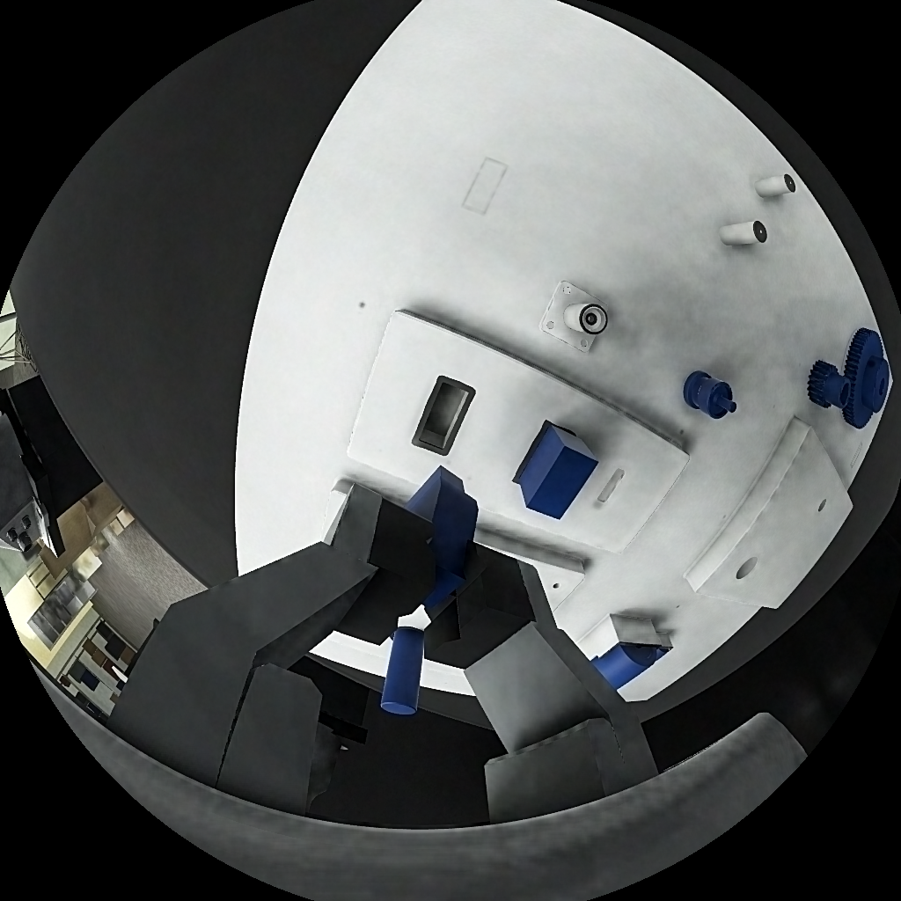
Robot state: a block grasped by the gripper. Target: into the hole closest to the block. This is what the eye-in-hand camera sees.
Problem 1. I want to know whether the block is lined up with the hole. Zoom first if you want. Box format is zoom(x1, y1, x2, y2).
zoom(320, 280, 570, 530)
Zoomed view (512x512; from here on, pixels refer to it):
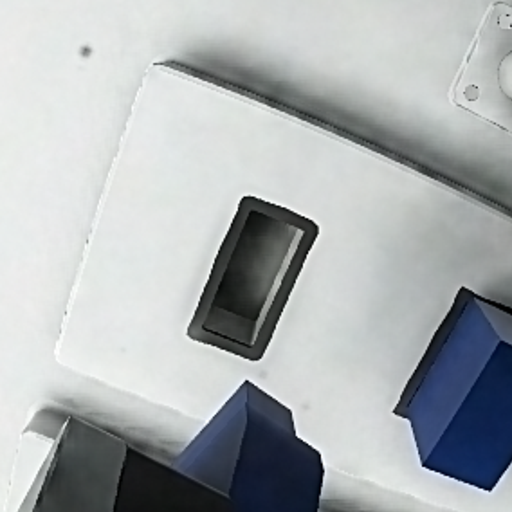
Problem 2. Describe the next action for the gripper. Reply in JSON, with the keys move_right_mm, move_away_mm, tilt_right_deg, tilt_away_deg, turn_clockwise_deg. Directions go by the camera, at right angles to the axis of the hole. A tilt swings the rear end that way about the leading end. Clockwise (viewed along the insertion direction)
{"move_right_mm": 0.0, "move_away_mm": -10.9, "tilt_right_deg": -6, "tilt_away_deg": 2, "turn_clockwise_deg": -17}
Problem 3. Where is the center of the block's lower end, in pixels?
(218, 451)
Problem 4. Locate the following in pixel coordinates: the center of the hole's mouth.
(251, 281)
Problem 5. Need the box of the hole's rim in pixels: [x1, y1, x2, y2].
[200, 208, 305, 349]
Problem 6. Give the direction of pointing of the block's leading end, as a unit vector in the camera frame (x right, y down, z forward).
[-0.06, -0.41, 0.91]
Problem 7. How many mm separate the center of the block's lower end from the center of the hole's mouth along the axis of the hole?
29 mm
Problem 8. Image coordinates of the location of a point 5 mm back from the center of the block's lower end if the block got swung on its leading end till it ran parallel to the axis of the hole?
(213, 476)
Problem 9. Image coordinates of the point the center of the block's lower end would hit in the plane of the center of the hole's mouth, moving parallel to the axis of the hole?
(238, 346)
